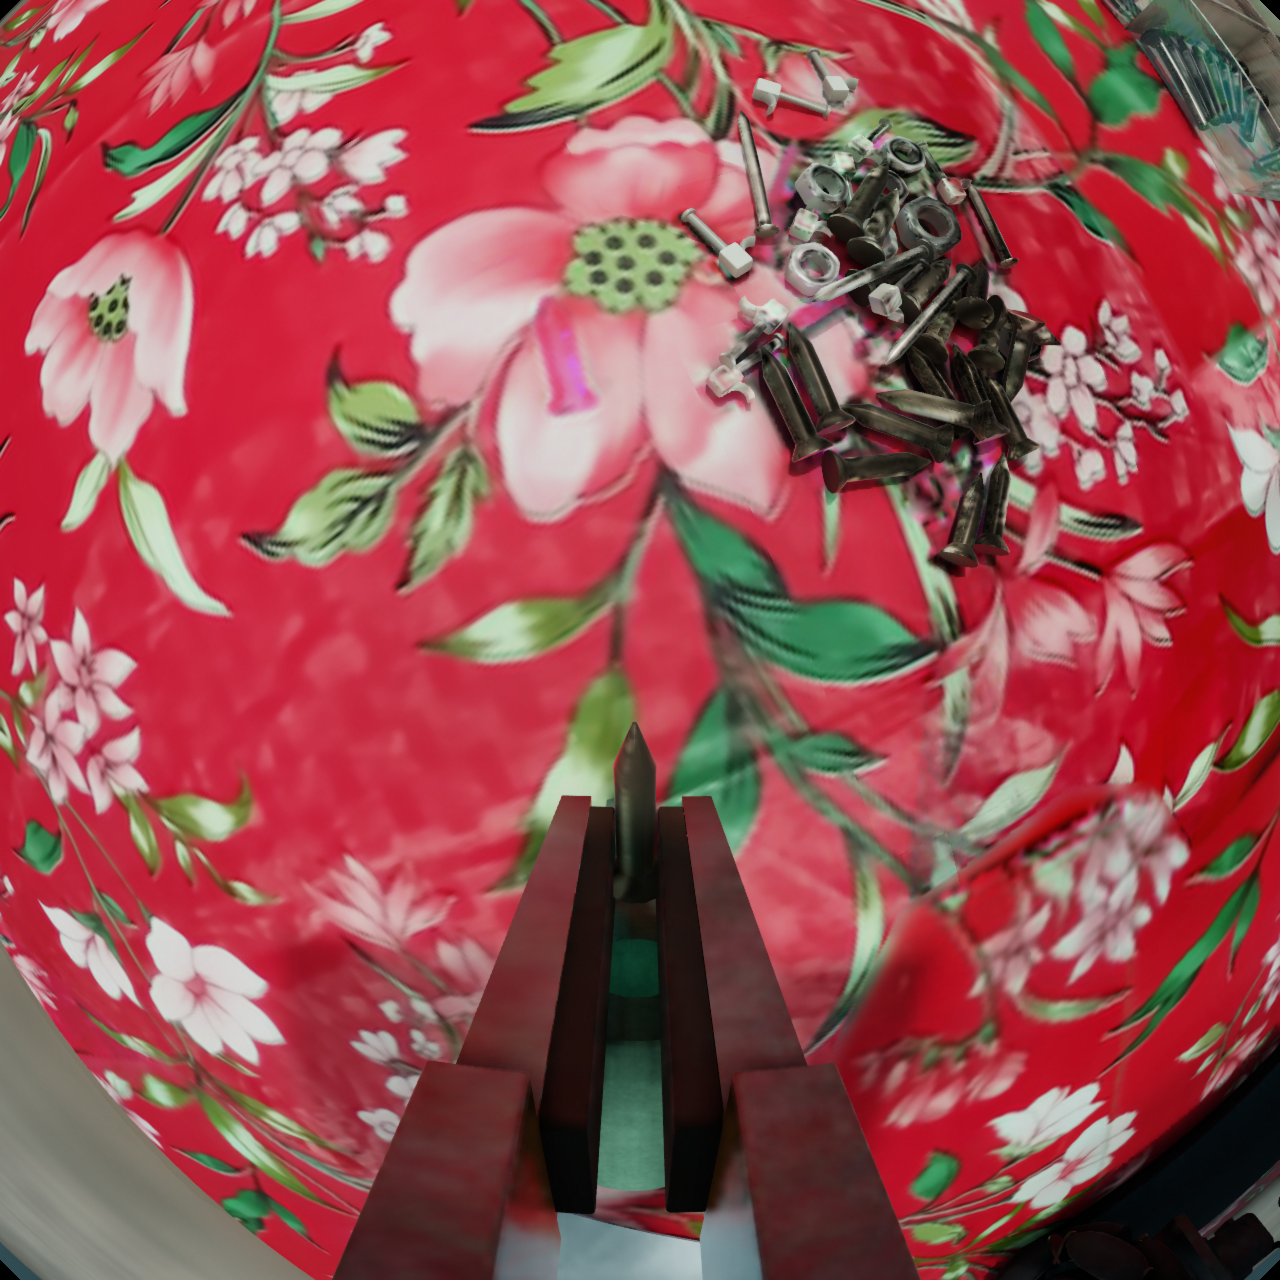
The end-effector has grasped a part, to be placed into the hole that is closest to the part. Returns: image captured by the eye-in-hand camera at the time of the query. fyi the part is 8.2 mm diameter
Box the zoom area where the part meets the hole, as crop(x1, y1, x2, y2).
crop(400, 600, 850, 1050)
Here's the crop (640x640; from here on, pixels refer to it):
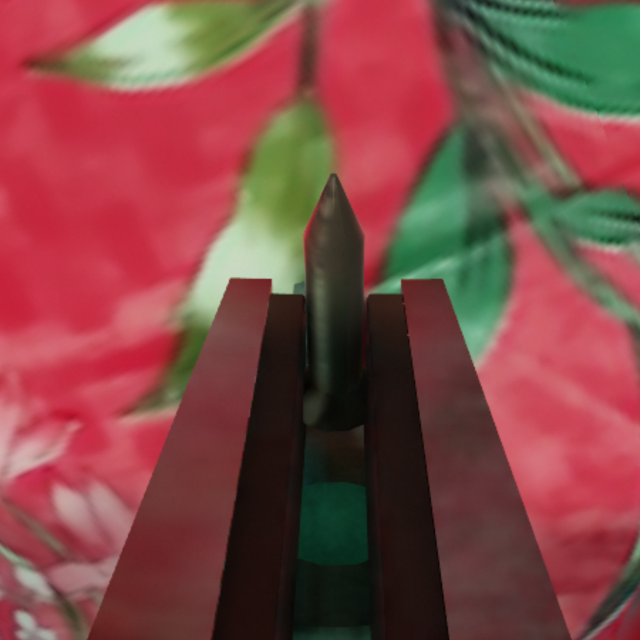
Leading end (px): (335, 396)
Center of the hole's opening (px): (335, 521)
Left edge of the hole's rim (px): (264, 519)
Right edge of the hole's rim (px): (406, 521)
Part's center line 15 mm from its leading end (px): (334, 271)
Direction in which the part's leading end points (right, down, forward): [0.00, 0.89, 0.46]
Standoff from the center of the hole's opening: 7 mm
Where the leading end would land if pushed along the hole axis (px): (334, 460)

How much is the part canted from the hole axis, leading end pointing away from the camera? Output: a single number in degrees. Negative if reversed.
20

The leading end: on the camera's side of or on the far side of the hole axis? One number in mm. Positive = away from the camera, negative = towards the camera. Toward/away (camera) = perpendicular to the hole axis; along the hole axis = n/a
9
